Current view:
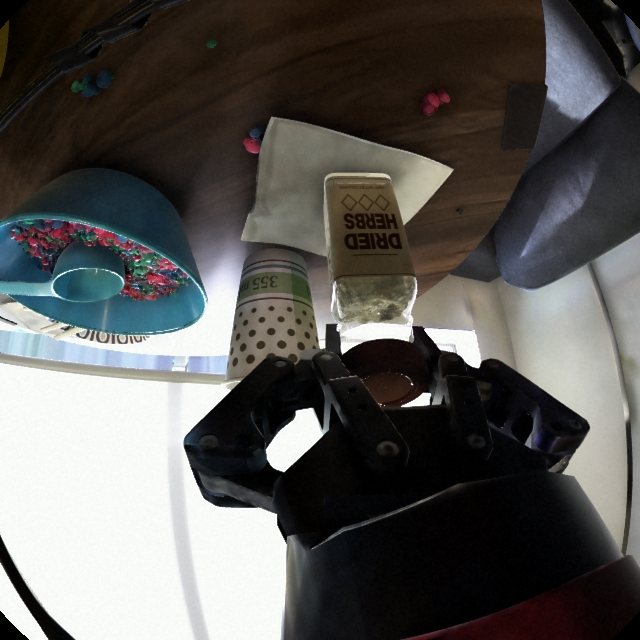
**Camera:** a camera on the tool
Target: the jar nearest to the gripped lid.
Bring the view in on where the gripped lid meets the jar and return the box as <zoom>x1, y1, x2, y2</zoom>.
<zoom>270, 280, 440, 450</zoom>
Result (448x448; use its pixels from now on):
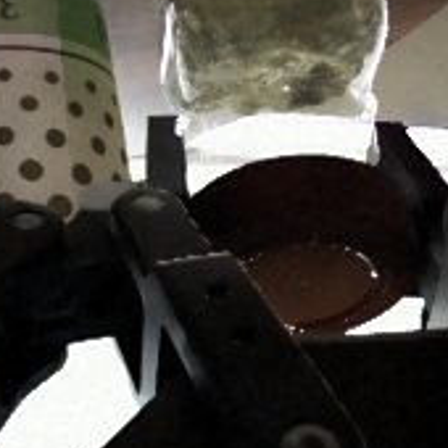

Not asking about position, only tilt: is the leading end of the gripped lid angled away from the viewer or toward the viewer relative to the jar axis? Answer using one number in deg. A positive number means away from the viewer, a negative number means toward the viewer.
25

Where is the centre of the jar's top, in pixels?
[282, 171]

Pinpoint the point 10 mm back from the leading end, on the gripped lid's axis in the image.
[298, 275]

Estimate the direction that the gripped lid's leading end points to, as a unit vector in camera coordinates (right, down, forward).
[0.03, -0.70, 0.71]

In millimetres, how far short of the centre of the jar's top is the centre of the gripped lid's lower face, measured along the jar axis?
12.0 mm
